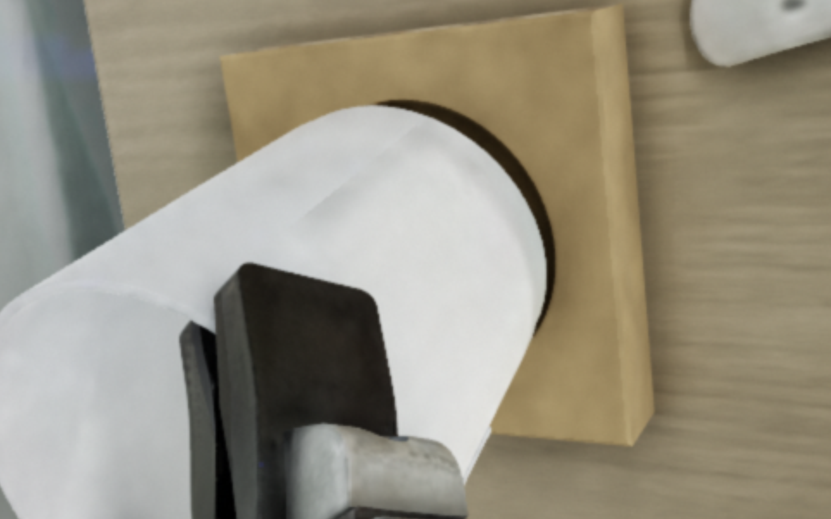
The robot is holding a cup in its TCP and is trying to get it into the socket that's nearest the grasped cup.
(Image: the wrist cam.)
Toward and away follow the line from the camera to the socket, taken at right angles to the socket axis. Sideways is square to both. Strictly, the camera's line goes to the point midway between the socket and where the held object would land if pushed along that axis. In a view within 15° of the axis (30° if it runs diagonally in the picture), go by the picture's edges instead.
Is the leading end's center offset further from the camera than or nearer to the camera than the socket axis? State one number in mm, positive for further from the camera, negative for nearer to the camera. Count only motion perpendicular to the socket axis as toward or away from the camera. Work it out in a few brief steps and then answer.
Leading end at [398, 250], socket at [414, 245]
Gap along the axis ≈ 19.3 mm
Pushed straight in, it lands at [437, 227]
Its miss has a component of 29.6 px nearer to the camera
Scale that way ≈ 3.81 px/mm
Offset = 29.6 / 3.81 = 7.8 mm
Final answer: -7.8
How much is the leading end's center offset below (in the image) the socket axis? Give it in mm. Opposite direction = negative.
-0.9
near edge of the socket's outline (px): [533, 175]
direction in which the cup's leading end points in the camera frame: [0.43, -0.44, 0.78]
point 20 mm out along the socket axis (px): [372, 270]
